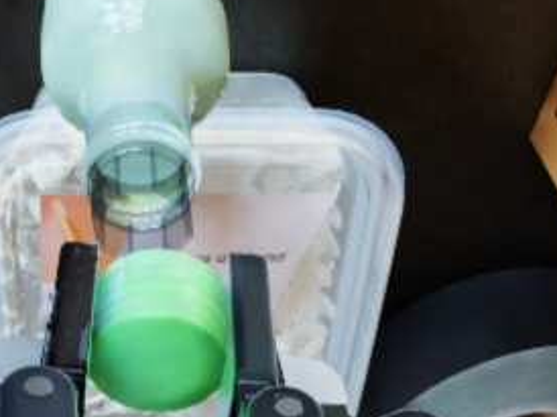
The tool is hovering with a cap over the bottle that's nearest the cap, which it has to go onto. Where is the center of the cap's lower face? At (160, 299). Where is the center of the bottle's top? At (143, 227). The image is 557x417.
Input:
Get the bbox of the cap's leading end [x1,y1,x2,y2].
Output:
[93, 248, 227, 347]
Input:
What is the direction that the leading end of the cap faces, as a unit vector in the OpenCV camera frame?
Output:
[0.06, -0.58, 0.81]
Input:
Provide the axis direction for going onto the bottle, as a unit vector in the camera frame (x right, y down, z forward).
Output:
[-0.01, -0.57, 0.82]
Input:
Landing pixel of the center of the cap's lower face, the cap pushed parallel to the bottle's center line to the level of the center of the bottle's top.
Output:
(157, 253)
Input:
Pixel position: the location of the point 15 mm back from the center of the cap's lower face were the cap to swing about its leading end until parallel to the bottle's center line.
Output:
(163, 356)
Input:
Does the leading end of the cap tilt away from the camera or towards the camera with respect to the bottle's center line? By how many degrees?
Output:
0°
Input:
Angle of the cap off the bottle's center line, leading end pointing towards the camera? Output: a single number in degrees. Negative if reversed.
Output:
0
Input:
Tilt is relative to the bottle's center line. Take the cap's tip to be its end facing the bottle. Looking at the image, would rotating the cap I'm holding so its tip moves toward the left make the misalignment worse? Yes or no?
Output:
No
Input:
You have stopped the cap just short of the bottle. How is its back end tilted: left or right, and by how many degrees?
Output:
Left, 4°
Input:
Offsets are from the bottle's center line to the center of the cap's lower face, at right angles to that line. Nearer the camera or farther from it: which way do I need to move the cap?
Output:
Nearer the camera.
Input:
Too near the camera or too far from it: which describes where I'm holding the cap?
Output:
Too far from it.
